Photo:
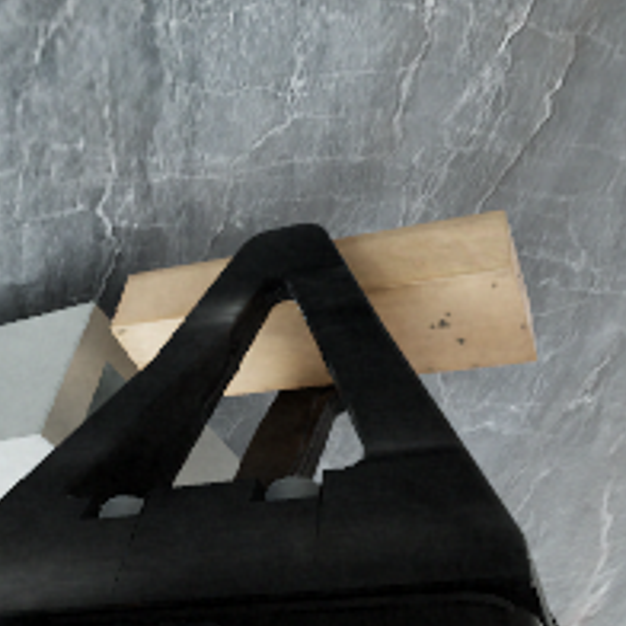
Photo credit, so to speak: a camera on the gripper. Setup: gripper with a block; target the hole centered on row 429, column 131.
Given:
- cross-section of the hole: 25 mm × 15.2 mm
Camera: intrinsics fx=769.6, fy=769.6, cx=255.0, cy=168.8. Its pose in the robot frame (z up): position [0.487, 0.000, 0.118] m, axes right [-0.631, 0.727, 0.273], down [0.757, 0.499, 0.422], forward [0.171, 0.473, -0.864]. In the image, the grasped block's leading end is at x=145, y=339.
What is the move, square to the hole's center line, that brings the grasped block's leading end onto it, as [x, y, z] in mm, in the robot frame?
[9.8, 4.2, 14.1]
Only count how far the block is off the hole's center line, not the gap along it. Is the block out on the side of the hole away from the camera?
Yes
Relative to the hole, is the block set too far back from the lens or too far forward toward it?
Too far back from the lens, 5.2 mm.
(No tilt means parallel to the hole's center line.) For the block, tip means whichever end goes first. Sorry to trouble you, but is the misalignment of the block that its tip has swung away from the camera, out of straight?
No
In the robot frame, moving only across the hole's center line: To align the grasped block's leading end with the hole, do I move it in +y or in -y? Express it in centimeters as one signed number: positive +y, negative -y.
0.42
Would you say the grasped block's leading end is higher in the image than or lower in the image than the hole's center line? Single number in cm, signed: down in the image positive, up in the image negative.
-1.69
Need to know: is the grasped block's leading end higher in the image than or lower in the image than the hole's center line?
Higher
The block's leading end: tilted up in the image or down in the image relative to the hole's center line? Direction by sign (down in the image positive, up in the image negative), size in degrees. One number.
-4
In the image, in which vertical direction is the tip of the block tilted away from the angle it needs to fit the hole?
Up
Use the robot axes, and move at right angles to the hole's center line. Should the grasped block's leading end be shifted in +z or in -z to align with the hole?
+z
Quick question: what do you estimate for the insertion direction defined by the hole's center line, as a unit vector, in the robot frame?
[0.82, -0.29, -0.49]
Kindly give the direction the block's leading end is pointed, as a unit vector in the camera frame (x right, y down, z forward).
[-0.92, 0.20, 0.34]
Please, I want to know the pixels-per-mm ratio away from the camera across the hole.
3.2
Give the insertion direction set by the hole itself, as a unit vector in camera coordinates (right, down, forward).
[-0.86, 0.28, 0.43]
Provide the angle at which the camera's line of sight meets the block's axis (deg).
60°
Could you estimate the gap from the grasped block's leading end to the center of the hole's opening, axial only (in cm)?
0.30 cm
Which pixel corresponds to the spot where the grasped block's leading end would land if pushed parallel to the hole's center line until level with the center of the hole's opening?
x=134, y=341
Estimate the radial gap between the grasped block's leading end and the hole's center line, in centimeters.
1.77 cm
